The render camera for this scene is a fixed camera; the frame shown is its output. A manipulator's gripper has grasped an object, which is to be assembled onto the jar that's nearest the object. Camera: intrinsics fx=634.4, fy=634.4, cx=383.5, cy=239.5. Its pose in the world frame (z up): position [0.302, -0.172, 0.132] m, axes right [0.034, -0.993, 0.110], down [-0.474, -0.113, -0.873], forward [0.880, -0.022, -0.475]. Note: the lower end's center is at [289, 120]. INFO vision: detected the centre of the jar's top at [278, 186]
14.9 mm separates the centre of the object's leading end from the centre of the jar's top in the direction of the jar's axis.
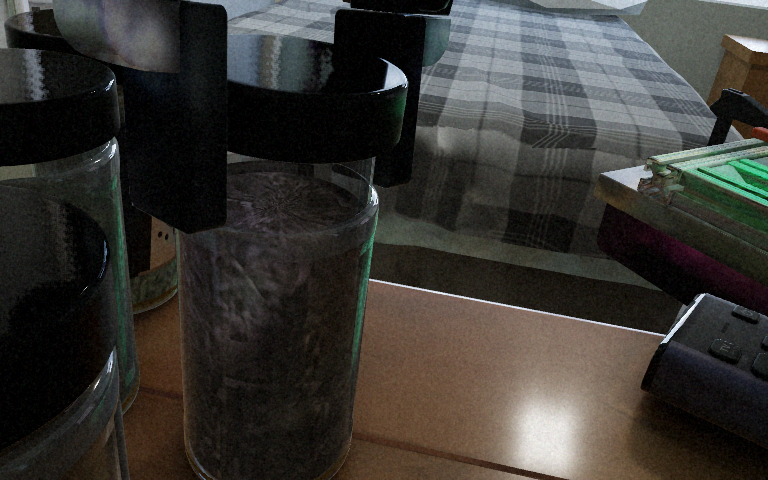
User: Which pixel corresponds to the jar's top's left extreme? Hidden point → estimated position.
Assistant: [171, 180]
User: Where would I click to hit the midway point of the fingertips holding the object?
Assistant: [284, 201]
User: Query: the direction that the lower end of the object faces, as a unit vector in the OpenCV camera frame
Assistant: [-0.15, 0.87, 0.47]
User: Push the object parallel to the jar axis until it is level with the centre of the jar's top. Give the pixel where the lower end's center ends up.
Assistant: [287, 187]
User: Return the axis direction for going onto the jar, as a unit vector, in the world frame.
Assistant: [0.00, 0.00, -1.00]
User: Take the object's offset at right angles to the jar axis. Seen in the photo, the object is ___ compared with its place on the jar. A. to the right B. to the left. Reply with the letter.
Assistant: A
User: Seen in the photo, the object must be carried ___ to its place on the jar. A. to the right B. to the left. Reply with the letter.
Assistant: B
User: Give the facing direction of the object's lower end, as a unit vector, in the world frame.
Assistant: [0.00, 0.04, -1.00]
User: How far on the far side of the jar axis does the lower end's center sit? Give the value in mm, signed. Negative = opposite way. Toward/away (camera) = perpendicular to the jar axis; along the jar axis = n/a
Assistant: -1
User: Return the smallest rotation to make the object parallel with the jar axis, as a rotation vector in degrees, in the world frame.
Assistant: [-2, 0, 0]
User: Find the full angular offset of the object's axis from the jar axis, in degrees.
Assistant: 2°
